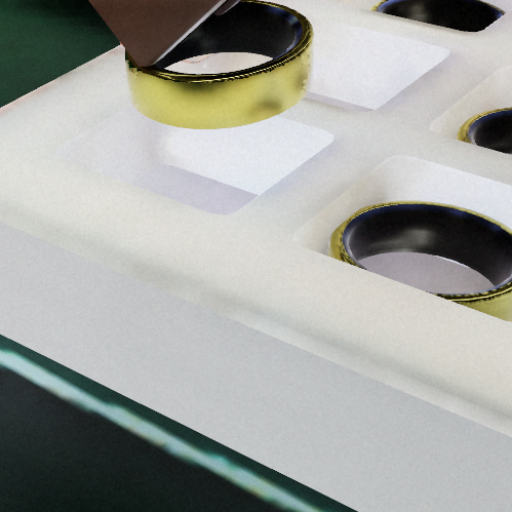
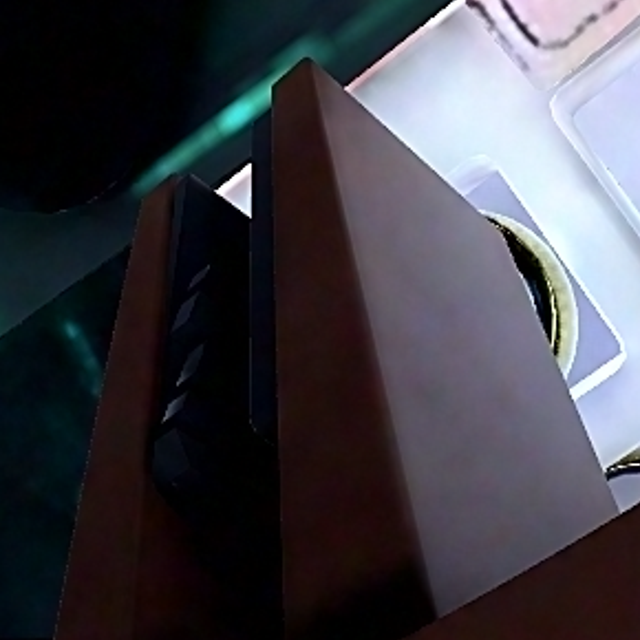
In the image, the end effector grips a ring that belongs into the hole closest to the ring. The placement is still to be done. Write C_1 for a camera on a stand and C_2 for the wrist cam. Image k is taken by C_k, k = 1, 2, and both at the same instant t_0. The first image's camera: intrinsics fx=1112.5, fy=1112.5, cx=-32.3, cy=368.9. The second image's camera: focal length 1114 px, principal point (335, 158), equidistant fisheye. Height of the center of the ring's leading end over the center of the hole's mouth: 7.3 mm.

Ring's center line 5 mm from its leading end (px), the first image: (217, 51)
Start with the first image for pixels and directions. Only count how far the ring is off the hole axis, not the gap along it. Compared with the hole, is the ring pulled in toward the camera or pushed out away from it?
Pushed out
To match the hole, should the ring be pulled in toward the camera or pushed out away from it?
Pulled in
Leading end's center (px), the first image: (219, 87)
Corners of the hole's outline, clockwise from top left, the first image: (50, 153), (167, 84), (337, 135), (226, 217)
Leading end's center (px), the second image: (467, 324)
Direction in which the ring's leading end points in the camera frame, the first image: [0.17, 0.76, 0.63]
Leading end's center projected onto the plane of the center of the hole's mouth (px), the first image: (214, 139)
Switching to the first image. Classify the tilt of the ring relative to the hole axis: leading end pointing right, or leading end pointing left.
Right
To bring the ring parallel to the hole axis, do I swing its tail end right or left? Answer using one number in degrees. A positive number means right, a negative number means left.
7
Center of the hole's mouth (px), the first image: (194, 144)
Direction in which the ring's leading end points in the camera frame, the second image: [0.46, 0.07, 0.89]
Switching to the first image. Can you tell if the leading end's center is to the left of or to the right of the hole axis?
Right
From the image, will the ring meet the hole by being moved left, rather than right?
Yes
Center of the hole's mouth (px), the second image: (455, 325)
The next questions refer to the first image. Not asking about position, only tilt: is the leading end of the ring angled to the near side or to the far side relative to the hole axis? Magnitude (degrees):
Far side, 3°
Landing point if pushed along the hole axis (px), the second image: (483, 320)
